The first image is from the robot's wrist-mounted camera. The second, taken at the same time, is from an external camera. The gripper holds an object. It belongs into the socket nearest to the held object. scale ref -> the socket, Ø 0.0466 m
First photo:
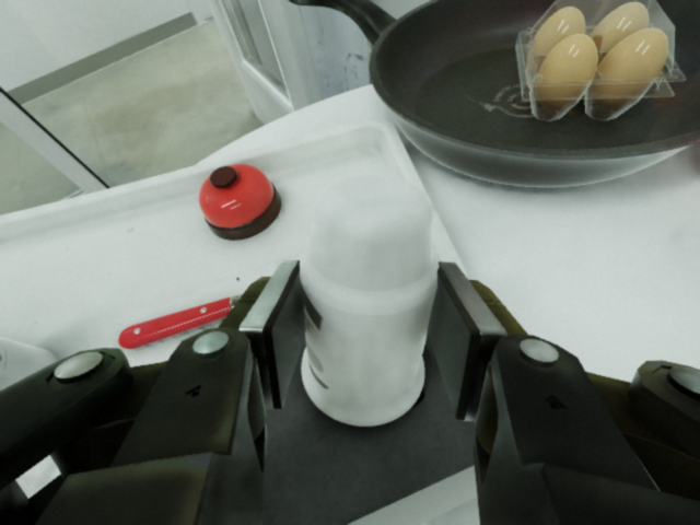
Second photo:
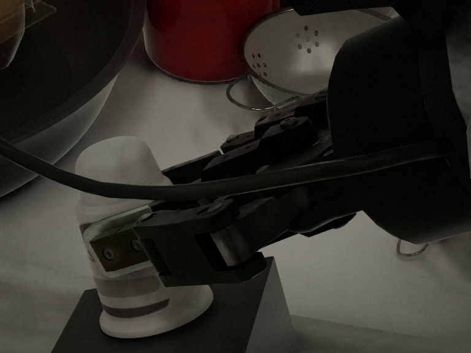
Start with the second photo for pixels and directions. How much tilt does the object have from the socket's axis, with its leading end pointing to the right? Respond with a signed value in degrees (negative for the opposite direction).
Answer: 0
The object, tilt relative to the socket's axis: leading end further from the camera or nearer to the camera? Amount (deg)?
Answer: 0°
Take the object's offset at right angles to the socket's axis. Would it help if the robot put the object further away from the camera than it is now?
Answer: Yes
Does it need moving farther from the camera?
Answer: Yes.
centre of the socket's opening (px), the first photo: [372, 359]
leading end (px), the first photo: [362, 363]
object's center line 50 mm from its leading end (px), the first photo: [369, 257]
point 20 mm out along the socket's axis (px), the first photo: [375, 325]
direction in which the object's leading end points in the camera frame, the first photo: [-0.01, 0.80, 0.60]
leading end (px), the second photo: [156, 310]
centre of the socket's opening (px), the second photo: [155, 311]
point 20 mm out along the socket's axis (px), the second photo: [142, 266]
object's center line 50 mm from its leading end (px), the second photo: [122, 195]
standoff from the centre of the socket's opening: 2.6 mm
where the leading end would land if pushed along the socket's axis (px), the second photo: [158, 316]
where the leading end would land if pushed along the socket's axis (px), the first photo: [362, 368]
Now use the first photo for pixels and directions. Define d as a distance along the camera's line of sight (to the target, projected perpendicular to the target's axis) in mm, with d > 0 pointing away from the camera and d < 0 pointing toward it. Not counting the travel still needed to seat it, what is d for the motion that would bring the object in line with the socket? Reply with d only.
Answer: 4.3
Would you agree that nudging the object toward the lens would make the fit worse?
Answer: Yes
